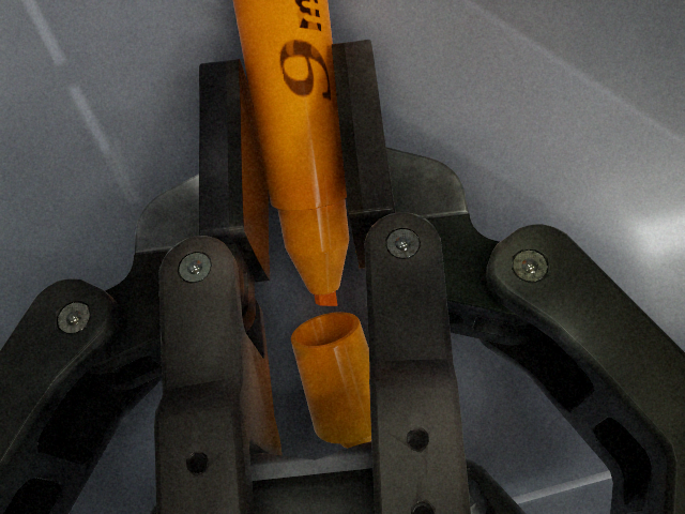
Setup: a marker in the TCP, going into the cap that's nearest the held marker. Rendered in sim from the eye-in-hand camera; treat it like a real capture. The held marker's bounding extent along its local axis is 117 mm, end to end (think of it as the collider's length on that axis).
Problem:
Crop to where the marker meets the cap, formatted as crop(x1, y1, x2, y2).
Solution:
crop(200, 160, 420, 380)
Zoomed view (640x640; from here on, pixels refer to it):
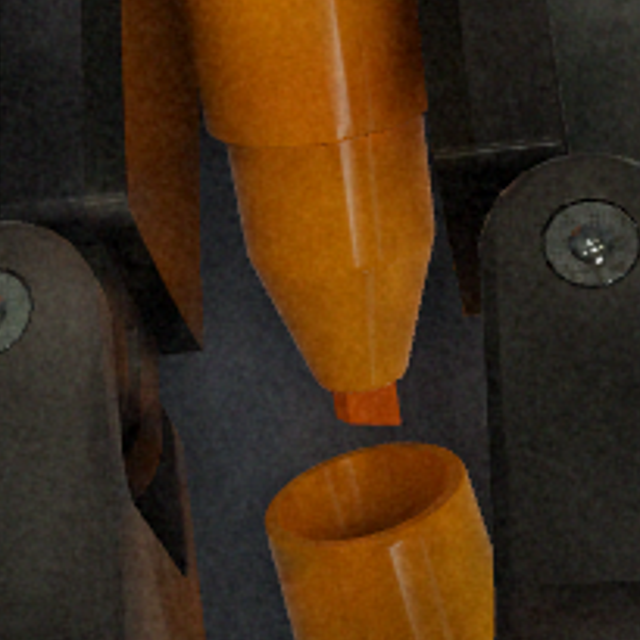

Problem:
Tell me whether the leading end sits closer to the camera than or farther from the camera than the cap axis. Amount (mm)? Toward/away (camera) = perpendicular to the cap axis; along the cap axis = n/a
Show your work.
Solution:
Leading end at x=376, y=430, cap at x=364, y=493
Gap along the axis ≈ 4.1 mm
Pushed straight in, it lands at x=389, y=476
Its miss has a component of 8.8 px farther from the camera
Scale that way ≈ 5.86 px/mm
Offset = 8.8 / 5.86 = 1.5 mm
Final answer: Farther, 1.5 mm

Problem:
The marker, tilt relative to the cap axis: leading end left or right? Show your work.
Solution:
Leading end at x=376, y=430
30 mm back along its center line: x=319, y=55
If it were straight, that would be at x=269, y=65
The difference has a component of 51.1 px right
At about 14.08 px/mm, that's 51.1 / 14.08 = 3.6 mm
Its rear end leans asin(3.6 / 30) = 7° that way, so its leading end points left
Final answer: Left
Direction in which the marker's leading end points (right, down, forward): [0.13, 0.92, 0.37]
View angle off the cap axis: 63°
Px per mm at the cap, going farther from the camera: 5.9
